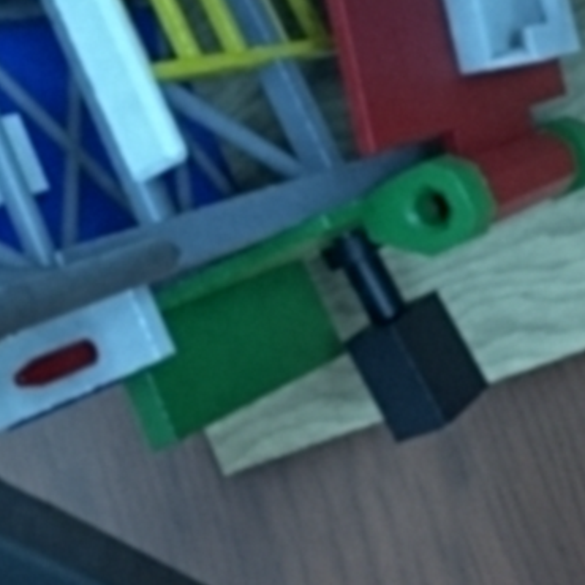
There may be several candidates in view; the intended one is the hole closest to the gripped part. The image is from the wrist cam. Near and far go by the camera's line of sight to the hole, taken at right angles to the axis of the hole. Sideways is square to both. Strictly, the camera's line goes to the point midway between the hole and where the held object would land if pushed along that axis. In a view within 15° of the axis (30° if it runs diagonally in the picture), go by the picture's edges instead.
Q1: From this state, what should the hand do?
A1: Tilt the gripped part's rear end 8.9° away from the camera, pivoting on its leading end. Shift the gripped part 7.7 mm down in the image and 9.2 mm toward the camera. Then guide it straight in.
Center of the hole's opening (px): [428, 209]
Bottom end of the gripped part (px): [175, 251]
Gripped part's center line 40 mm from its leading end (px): [35, 301]
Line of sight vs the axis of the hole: 27.6°
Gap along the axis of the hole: 64.4 mm
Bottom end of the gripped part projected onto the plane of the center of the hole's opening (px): [370, 185]
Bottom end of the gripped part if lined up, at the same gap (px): [239, 284]
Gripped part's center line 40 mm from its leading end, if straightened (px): [0, 311]
